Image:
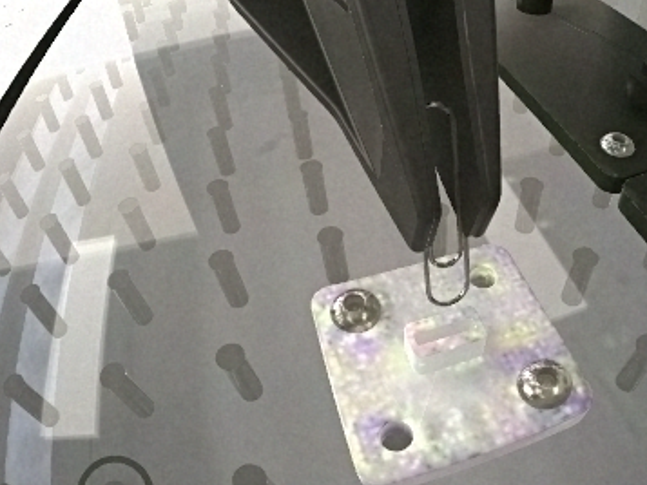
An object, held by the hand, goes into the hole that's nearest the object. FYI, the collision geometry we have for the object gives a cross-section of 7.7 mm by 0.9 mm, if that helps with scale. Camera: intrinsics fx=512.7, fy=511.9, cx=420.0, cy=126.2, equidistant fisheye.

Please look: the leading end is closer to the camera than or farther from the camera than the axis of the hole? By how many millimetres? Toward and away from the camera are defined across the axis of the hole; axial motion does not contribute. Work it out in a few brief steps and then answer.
Leading end at x=449, y=305, hole at x=445, y=331
Gap along the axis ≈ 0.7 mm
Pushed straight in, it lands at x=449, y=307
Its miss has a component of 23.5 px farther from the camera
Scale that way ≈ 5.05 px/mm
Offset = 23.5 / 5.05 = 4.7 mm
Answer: Farther, 4.7 mm
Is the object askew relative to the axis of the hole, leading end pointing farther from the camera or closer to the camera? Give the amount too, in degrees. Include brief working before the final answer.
If it were straight, the object would be seen about 34° from end-on
It's seen about 51° from end-on
Its upper end leans 51 - 34 = 17° farther from the camera, so its leading end points closer to the camera
Answer: Closer, 17 degrees
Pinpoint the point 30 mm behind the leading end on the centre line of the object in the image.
x=437, y=134
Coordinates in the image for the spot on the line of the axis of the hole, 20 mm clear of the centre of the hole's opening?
x=449, y=252
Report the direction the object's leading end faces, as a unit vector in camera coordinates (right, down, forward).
[0.08, 0.94, 0.32]
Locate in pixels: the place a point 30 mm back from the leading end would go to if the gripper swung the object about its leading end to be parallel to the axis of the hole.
x=456, y=167
